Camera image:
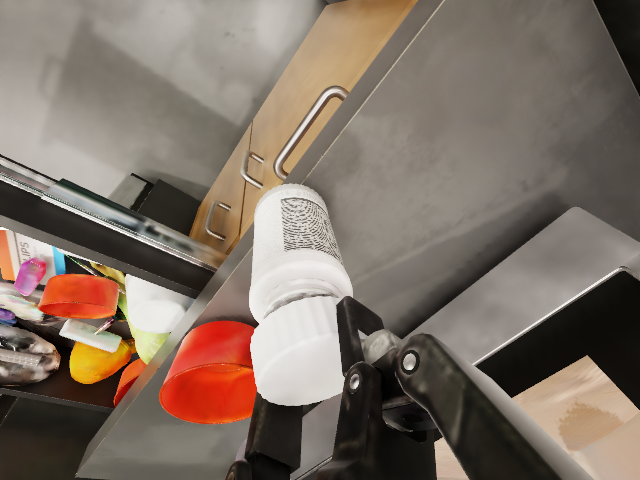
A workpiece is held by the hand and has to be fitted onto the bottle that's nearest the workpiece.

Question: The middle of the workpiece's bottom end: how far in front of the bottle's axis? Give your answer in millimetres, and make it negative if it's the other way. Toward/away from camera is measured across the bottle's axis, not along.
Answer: 0
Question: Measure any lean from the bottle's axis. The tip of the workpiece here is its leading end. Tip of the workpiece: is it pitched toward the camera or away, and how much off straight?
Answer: Toward, 3°
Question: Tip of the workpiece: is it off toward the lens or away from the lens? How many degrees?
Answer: Toward the lens, 3°
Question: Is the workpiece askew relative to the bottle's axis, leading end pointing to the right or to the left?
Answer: left
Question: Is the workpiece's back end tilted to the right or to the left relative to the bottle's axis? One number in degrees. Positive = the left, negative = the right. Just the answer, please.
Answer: -7
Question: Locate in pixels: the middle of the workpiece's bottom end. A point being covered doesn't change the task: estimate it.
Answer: (307, 335)
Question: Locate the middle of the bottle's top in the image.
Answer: (304, 324)
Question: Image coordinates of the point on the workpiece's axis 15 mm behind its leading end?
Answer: (316, 365)
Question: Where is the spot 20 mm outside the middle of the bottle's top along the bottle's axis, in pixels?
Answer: (309, 362)
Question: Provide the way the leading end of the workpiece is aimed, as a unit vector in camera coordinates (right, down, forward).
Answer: [-0.27, -0.59, 0.76]
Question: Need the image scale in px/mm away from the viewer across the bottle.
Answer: 1.4
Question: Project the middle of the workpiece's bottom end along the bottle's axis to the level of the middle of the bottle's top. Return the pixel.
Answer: (306, 324)
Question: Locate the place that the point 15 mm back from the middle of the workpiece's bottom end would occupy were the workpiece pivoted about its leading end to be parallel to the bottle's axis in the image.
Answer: (311, 365)
